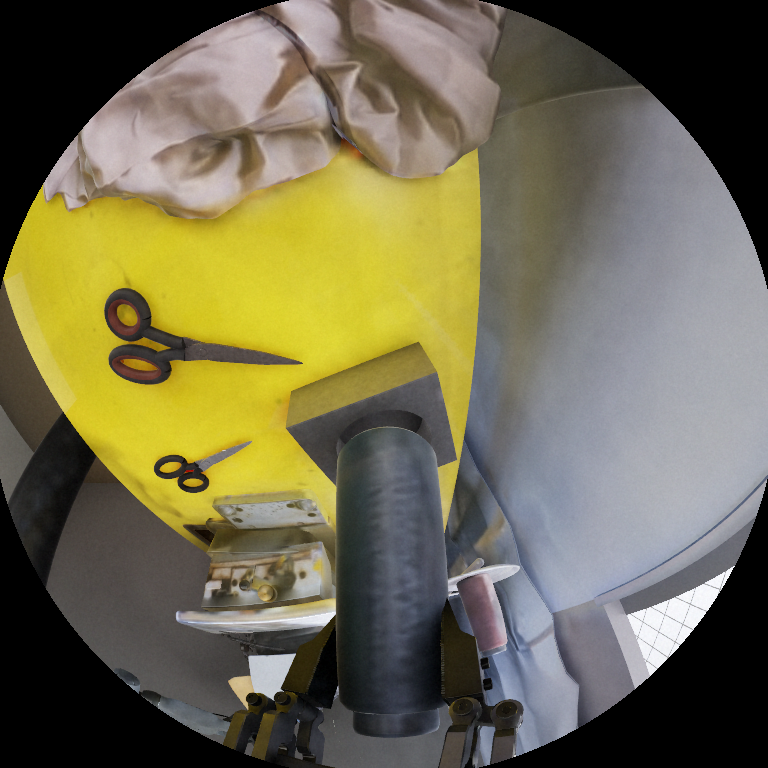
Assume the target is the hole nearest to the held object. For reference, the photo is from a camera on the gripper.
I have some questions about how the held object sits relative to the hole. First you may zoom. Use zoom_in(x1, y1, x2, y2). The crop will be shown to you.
zoom_in(220, 318, 670, 768)
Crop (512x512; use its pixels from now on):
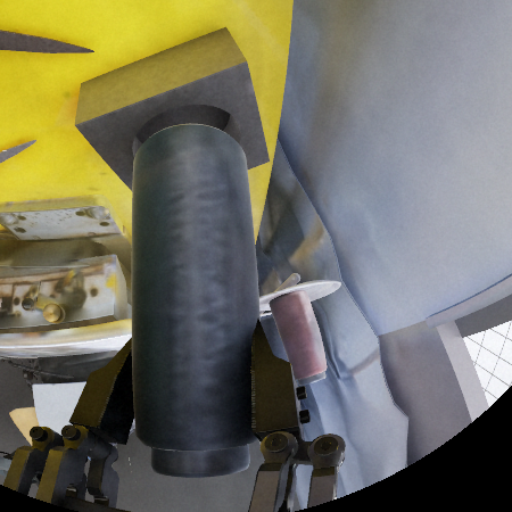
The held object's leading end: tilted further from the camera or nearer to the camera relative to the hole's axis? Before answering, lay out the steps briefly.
Leading end at (190, 164)
50 mm back along its center line: (192, 227)
If it were straight, that would be at (205, 231)
The difference has a component of 5.8 px nearer to the camera
At about 0.73 px/mm, that's 5.8 / 0.73 = 7.9 mm
Its back end leans asin(7.9 / 50) = 9° that way, so its leading end points further from the camera
=> Further
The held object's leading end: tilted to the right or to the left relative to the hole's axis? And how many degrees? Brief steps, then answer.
Leading end at (190, 164)
50 mm back along its center line: (192, 227)
If it were straight, that would be at (205, 231)
The difference has a component of 12.0 px to the left
At about 1.81 px/mm, that's 12.0 / 1.81 = 6.6 mm
Its back end leans asin(6.6 / 50) = 8° that way, so its leading end points to the right
=> 8° right
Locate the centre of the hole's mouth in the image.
(188, 146)
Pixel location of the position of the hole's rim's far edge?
(195, 176)
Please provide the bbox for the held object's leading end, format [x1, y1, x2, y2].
[137, 122, 242, 198]
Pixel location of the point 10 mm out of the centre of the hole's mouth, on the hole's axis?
(190, 157)
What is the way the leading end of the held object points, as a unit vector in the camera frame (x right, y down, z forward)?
[-0.01, -0.47, 0.88]
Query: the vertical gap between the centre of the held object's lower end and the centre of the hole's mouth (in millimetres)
16.1
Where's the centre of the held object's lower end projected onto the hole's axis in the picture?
(192, 164)
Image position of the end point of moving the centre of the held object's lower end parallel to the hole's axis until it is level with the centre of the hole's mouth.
(186, 146)
